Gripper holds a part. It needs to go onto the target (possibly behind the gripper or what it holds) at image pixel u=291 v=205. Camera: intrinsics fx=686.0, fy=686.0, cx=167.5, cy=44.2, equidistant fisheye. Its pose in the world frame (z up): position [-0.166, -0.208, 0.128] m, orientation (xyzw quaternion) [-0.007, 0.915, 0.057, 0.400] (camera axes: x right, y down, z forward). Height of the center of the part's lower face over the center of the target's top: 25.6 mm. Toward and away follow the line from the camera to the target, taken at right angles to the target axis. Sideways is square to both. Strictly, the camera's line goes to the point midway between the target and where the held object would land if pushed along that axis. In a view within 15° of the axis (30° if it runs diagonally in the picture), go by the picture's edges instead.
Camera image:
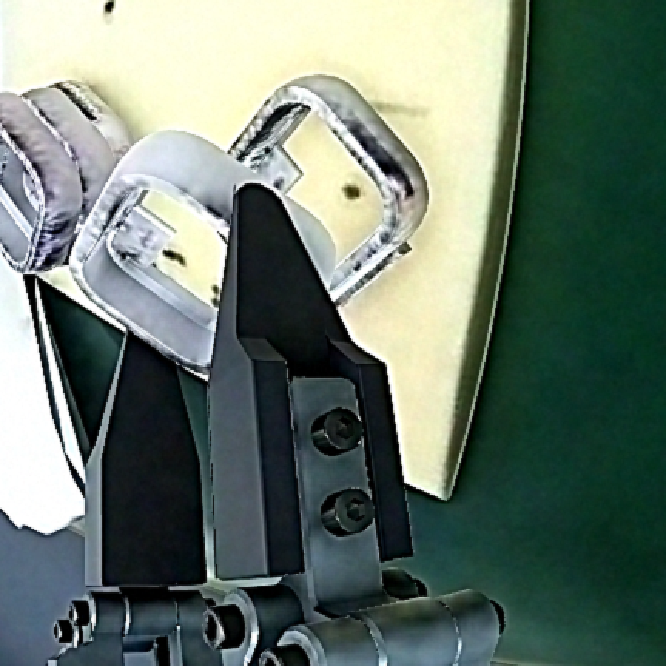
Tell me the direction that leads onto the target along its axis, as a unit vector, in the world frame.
[0.00, 0.00, -1.00]
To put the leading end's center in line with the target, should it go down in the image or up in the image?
Up
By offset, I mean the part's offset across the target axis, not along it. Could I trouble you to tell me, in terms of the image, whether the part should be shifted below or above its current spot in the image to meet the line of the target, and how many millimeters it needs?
Above, 1 mm
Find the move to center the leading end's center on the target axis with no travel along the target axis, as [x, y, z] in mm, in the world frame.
[-1.4, -1.6, 0.0]
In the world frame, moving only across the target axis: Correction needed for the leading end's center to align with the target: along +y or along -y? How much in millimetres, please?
2 mm -y
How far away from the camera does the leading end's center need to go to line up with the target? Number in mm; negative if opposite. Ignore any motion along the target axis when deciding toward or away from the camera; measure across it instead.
-2
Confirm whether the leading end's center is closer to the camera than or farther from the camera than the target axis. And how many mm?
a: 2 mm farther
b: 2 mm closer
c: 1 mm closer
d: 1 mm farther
a
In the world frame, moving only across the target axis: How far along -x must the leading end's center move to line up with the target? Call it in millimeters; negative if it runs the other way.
1
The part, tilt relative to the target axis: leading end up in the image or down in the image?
Up
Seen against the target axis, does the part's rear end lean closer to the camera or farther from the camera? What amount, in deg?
2° closer
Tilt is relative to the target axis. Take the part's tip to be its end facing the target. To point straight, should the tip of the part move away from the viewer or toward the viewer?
toward
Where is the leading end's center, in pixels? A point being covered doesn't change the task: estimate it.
[204, 247]
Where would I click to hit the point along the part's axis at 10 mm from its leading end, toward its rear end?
[180, 282]
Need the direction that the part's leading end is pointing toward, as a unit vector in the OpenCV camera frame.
[0.47, -0.46, 0.75]
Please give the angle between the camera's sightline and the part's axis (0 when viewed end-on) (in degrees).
52
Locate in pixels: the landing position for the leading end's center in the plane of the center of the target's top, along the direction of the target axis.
[286, 211]
